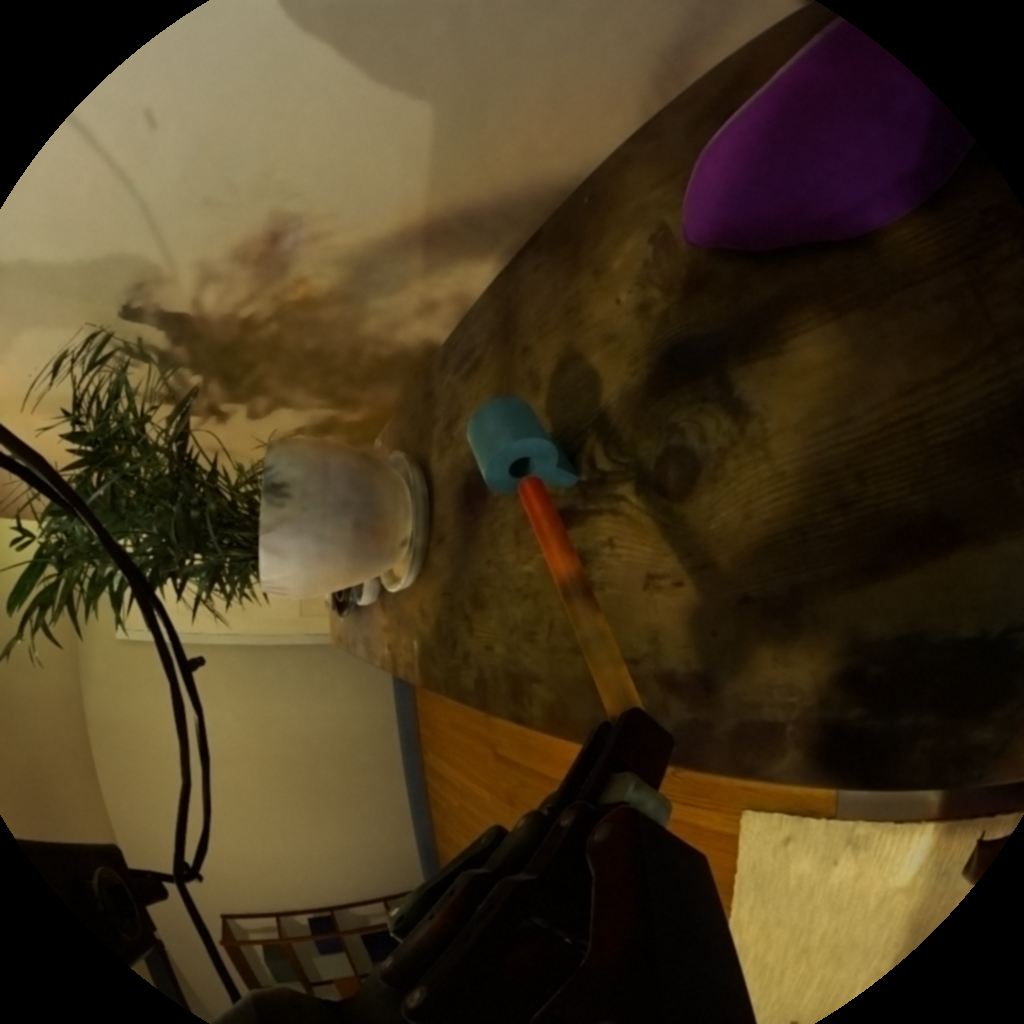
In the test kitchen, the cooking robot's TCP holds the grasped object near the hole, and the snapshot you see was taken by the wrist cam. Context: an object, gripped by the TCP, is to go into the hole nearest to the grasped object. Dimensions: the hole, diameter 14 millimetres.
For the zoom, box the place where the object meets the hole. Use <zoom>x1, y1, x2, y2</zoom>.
<zoom>450, 410, 600, 560</zoom>
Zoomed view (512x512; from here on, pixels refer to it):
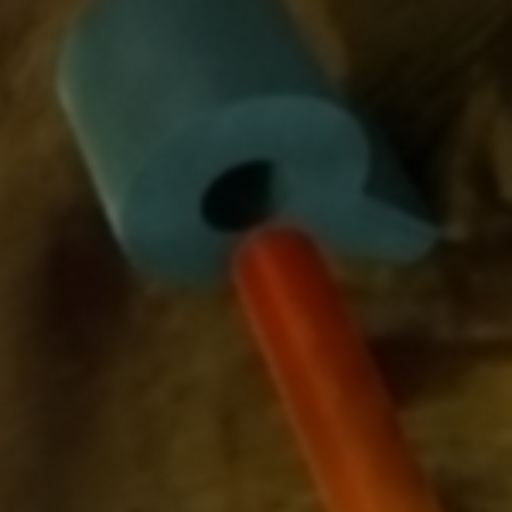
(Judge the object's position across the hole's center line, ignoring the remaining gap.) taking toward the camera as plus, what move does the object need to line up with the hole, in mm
-3.2 mm
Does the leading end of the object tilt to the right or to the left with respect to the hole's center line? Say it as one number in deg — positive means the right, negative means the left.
2
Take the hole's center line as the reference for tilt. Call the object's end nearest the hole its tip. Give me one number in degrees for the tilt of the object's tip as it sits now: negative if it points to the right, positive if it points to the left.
-2°
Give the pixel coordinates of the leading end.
(270, 247)
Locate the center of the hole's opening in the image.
(247, 196)
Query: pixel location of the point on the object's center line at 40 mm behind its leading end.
(376, 492)
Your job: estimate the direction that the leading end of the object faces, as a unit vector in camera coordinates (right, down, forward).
[-0.29, -0.76, 0.59]
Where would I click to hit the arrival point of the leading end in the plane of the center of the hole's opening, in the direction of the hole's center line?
(238, 184)
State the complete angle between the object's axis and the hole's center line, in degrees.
3 degrees
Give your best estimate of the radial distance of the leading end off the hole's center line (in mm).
3.2 mm
